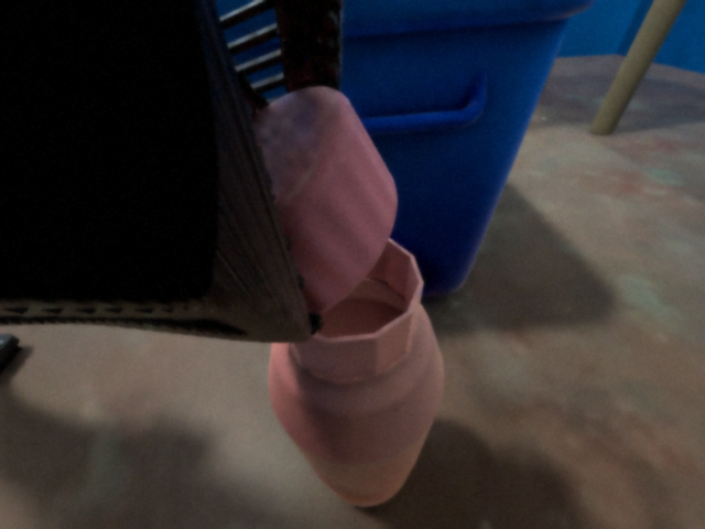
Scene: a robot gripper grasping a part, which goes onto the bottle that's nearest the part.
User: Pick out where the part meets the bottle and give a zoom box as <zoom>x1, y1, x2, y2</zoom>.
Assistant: <zoom>130, 80, 520, 470</zoom>
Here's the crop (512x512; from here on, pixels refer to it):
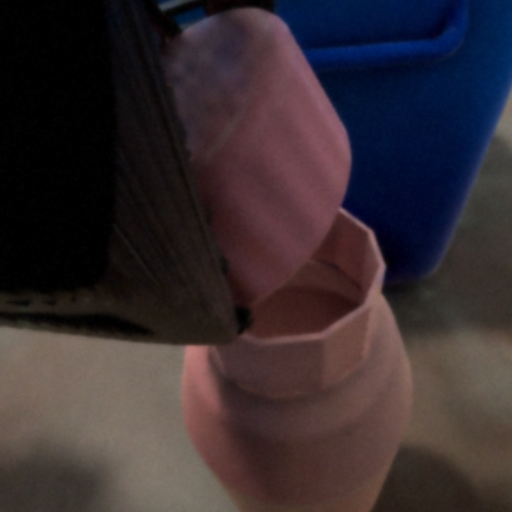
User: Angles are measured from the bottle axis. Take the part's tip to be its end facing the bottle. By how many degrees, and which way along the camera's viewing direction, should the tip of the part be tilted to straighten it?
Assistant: 7° toward the camera
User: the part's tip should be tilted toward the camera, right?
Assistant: yes
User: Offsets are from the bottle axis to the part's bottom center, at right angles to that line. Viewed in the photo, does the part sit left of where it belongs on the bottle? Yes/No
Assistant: Yes
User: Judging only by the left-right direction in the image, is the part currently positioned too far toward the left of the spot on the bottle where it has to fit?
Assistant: Yes
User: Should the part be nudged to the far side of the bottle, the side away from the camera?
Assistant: No
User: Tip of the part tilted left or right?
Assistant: Right
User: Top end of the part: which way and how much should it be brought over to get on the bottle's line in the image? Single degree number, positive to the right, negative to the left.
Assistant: 29°
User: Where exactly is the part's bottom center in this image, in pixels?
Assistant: (238, 203)
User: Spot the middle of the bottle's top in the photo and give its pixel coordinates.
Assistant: (283, 257)
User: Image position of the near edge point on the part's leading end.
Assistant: (258, 307)
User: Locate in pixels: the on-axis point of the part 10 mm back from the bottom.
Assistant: (207, 175)
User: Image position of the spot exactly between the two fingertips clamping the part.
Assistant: (232, 213)
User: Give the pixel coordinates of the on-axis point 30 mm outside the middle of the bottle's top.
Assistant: (271, 143)
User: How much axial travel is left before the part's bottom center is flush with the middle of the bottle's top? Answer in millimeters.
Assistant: 15.8 mm
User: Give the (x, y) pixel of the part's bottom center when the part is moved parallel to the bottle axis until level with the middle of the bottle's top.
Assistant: (249, 255)
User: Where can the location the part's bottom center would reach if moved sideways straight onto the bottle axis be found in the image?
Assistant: (277, 205)
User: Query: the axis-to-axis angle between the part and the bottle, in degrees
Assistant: 29
